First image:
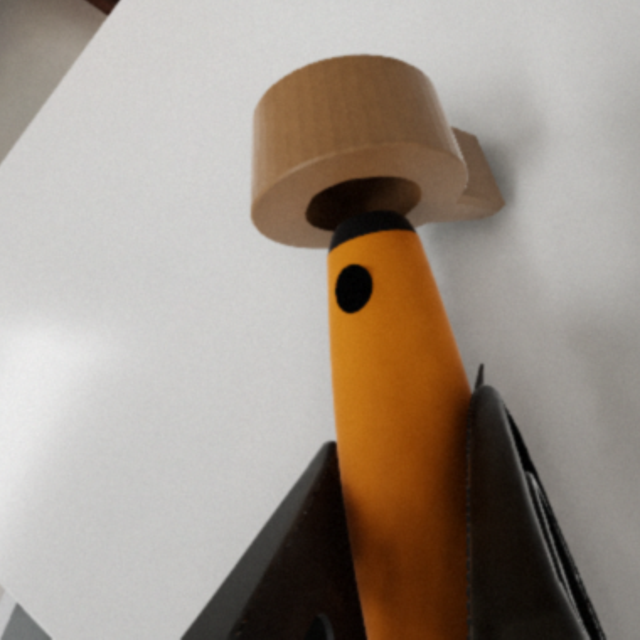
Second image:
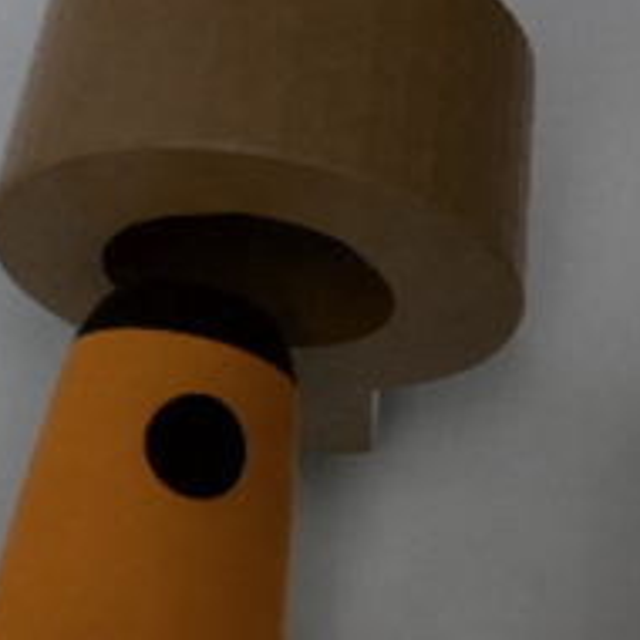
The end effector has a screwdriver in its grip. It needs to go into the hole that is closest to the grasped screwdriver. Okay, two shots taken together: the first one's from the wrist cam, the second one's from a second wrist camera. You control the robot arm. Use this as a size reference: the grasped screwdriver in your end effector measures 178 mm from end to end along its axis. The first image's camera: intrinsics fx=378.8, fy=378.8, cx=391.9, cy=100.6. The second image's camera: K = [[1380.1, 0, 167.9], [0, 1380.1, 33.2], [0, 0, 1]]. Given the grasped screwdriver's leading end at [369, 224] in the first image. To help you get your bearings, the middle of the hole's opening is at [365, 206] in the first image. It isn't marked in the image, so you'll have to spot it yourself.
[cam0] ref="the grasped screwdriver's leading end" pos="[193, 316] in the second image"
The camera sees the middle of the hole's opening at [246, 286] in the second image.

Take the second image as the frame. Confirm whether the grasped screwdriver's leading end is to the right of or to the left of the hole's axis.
left
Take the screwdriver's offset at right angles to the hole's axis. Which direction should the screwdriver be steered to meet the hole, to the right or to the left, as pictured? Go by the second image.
It should be steered to the right.
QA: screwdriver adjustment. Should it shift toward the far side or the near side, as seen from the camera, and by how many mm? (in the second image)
Near side, 5.9 mm
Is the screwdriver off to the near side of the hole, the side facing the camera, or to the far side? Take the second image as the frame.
far
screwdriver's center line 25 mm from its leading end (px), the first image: [391, 340]
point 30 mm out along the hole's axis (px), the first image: [392, 356]
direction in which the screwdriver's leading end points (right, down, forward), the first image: [-0.22, -0.76, 0.61]
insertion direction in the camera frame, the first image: [-0.22, -0.75, 0.62]
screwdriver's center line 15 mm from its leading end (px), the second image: [163, 469]
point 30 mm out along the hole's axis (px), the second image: [189, 622]
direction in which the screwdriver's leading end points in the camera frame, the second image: [0.19, -0.81, 0.55]
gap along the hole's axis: 1.5 mm
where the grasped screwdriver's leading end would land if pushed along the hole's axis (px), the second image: [195, 302]
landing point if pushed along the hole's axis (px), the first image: [368, 218]
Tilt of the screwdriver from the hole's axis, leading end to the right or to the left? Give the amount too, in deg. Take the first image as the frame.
0°
